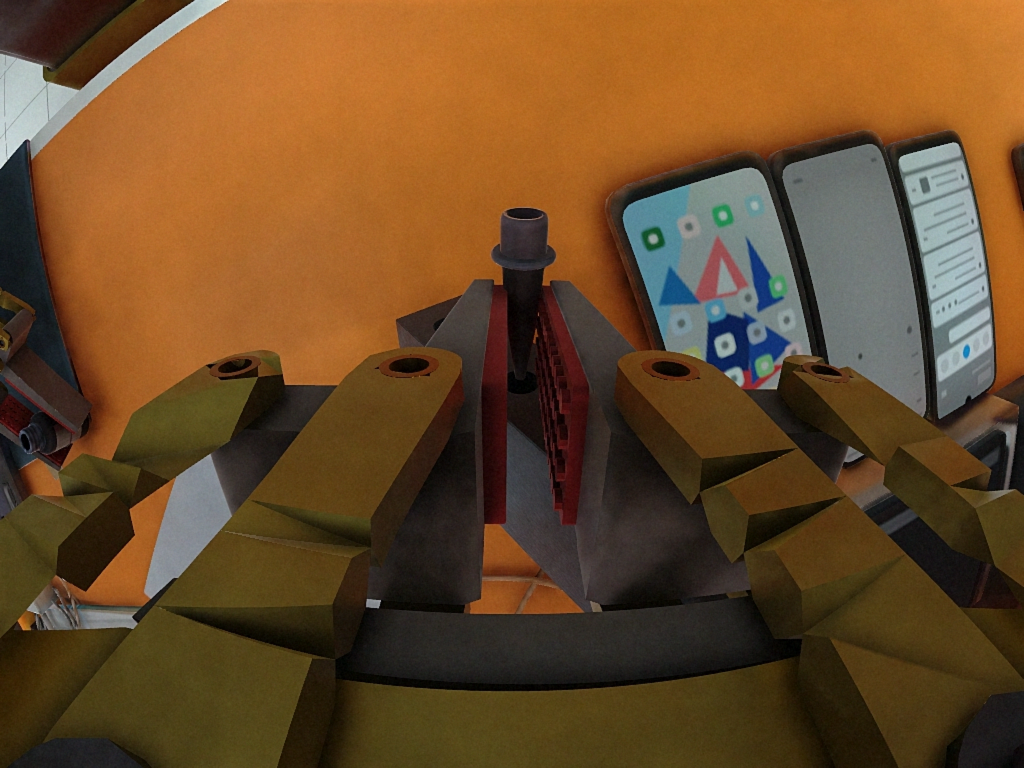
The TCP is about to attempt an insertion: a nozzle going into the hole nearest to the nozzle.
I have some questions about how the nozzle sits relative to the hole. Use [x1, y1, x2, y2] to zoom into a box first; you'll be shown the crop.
[400, 270, 640, 510]
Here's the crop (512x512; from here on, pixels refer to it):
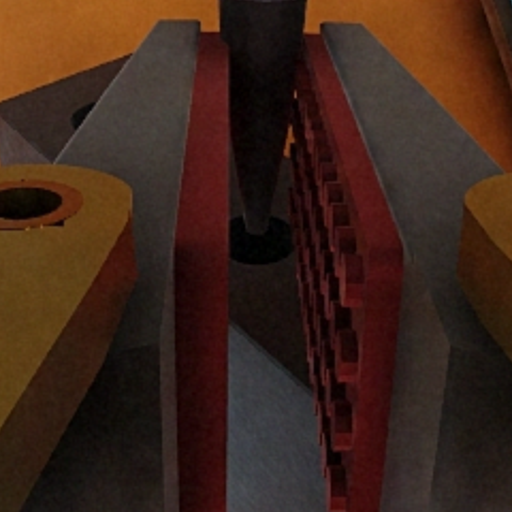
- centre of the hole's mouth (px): (256, 238)
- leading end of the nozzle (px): (256, 230)
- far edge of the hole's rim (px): (257, 213)
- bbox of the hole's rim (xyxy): [215, 213, 297, 265]
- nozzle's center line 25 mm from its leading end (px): (261, 35)
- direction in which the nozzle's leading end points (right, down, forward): [-0.01, 0.79, 0.62]
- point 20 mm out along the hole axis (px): (260, 99)
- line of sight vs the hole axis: 51°
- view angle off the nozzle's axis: 53°
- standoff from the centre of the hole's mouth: 5.6 mm
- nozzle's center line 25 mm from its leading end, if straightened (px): (261, 37)
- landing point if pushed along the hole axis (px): (255, 267)
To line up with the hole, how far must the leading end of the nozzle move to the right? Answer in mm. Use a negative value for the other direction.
0.1
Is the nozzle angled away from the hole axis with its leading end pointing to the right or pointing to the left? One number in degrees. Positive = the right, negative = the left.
0
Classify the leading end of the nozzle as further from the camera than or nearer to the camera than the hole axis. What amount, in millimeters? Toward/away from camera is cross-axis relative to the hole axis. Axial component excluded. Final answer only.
nearer, 5.5 mm
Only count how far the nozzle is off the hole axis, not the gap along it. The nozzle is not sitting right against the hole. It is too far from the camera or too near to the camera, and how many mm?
Too near to the camera, by 5.5 mm.
